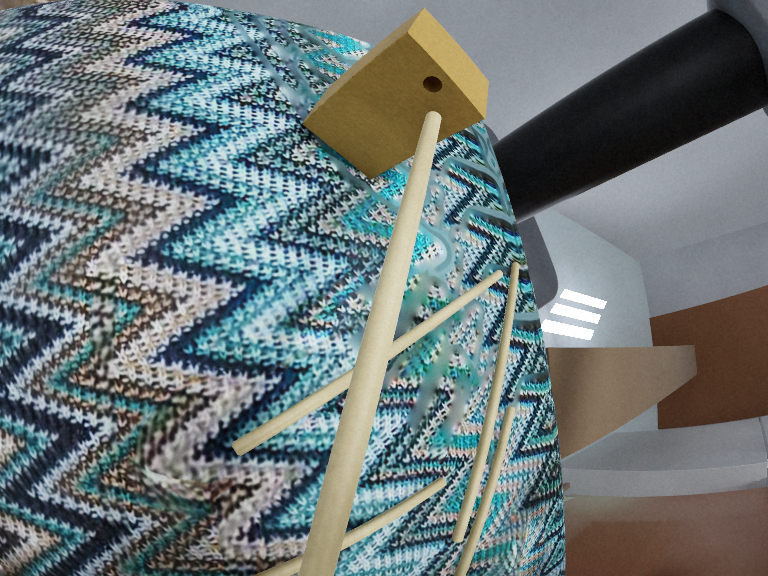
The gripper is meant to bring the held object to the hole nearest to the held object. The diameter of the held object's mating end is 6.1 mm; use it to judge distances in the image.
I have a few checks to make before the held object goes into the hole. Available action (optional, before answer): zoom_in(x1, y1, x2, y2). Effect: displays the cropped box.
zoom_in(380, 70, 520, 210)
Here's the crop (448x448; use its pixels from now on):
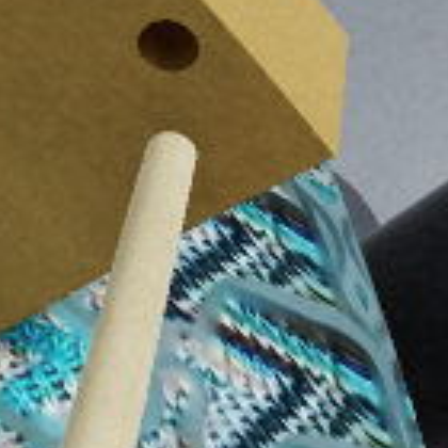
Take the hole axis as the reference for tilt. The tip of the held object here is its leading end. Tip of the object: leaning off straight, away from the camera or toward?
Away
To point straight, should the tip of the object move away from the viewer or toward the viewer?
toward
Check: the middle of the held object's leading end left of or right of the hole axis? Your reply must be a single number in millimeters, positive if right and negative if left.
4.5
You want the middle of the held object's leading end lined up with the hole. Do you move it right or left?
Left
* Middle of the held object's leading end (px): (172, 149)
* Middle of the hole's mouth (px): (168, 46)
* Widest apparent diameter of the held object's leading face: 50 px
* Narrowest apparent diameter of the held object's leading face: 40 px
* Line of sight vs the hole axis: 29.7°
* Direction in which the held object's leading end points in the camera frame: [0.23, -0.85, 0.47]
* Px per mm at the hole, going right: 7.4
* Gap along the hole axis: 24.5 mm
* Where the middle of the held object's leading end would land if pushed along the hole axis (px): (200, 55)
